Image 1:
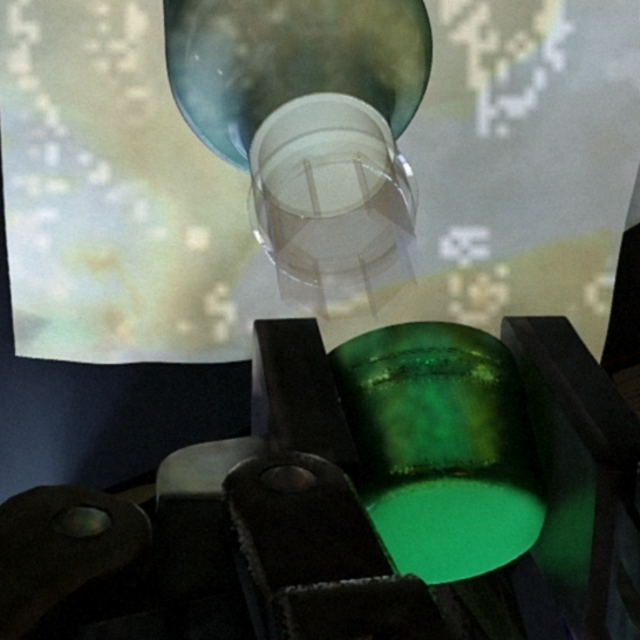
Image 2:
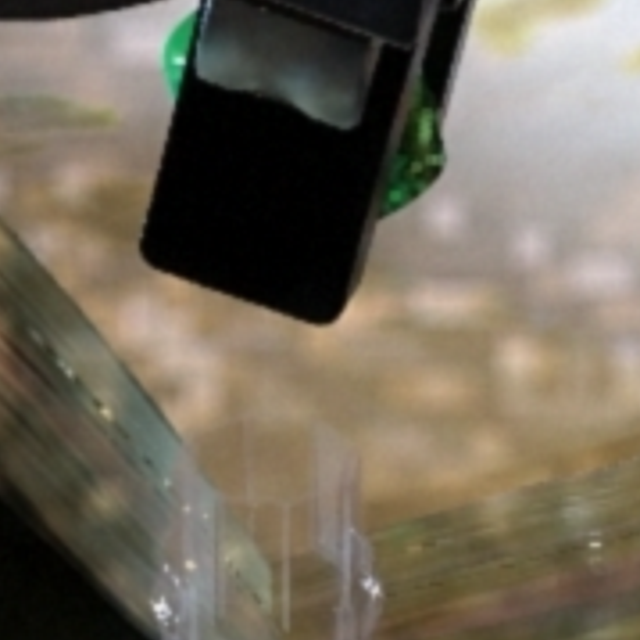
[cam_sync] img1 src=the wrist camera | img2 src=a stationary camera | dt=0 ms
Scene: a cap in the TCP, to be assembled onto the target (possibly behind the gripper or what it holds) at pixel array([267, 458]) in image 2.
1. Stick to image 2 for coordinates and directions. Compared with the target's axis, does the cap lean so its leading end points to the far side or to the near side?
Near side
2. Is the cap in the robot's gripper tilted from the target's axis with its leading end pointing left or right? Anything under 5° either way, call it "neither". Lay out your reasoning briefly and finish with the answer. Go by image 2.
Leading end at x=329, y=188
10 mm back along its center line: x=302, y=101
If it were straight, that would be at x=329, y=100
The difference has a component of 26.8 px left
At about 9.85 px/mm, that's 26.8 / 9.85 = 2.7 mm
Its rear end leans asin(2.7 / 10) = 16° that way, so its leading end points right
Final answer: Right
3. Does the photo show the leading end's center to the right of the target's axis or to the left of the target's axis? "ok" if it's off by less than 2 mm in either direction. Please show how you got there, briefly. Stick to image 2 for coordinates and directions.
Leading end at x=329, y=188, target at x=267, y=458
Gap along the axis ≈ 34.3 mm
Pushed straight on, it lands at x=329, y=477
Its miss has a component of 62.0 px right
Scale that way ≈ 9.33 px/mm
Offset = 62.0 / 9.33 = 6.6 mm
Final answer: Right
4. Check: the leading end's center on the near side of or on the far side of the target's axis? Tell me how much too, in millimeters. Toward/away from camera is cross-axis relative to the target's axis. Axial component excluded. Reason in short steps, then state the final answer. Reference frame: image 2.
Image 2: leading end at x=329, y=188, target at x=267, y=458
Image 1: leading end at x=409, y=384, target at x=349, y=270
Let g be the gap along the axis, d the offset away from image 2's camera, and s the offset to the right in image 2
s ≈ 6.6 mm
In image 2 it looks 27.7 mm out along the axis: 0.87 g + 0.49 d = 27.7
In image 1 it looks 3.9 mm across the axis (right is positive): -1.0 d - 0.04 s = 3.9
Solving: g = 34.2 mm, d = -4.2 mm
Final answer: Near side, 4.2 mm
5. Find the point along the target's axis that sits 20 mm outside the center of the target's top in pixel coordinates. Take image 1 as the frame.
x=369, y=359
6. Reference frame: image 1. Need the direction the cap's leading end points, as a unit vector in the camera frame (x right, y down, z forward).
[-0.06, -0.74, 0.67]
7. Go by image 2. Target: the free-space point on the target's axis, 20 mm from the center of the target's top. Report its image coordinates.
x=266, y=293
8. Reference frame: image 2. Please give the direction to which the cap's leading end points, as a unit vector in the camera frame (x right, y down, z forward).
[0.21, 0.85, 0.49]
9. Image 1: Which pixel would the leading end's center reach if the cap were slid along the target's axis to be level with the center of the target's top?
x=368, y=224
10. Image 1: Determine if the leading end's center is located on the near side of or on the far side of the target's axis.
Near side
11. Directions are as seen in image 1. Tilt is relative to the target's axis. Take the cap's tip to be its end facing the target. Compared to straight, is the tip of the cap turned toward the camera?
Yes
